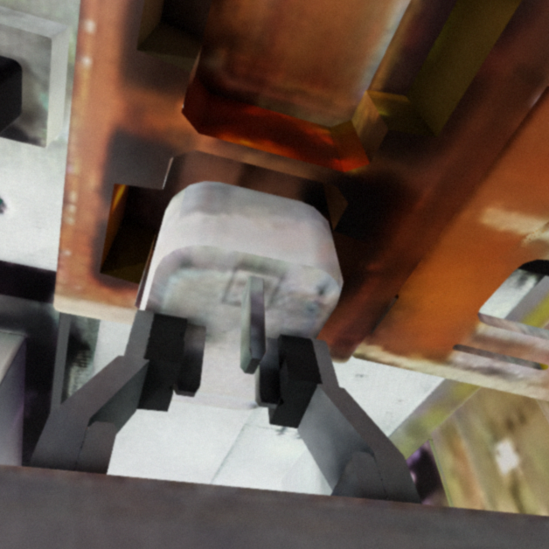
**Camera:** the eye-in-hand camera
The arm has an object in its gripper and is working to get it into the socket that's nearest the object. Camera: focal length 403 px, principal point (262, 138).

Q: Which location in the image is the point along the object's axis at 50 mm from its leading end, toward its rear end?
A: (222, 415)

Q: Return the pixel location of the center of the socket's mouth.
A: (231, 258)

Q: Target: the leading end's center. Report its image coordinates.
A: (230, 267)

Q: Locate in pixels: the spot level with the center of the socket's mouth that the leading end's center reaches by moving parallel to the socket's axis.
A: (230, 265)

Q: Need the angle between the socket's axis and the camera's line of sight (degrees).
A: 47 degrees

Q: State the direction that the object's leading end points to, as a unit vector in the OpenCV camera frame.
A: [-0.02, -0.50, 0.86]

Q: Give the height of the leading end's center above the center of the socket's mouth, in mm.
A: 1.2 mm

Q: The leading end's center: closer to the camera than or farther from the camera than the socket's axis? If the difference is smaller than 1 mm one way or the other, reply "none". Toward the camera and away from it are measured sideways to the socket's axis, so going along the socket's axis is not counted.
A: Farther

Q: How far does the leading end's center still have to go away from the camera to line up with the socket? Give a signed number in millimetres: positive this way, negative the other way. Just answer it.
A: -3.4
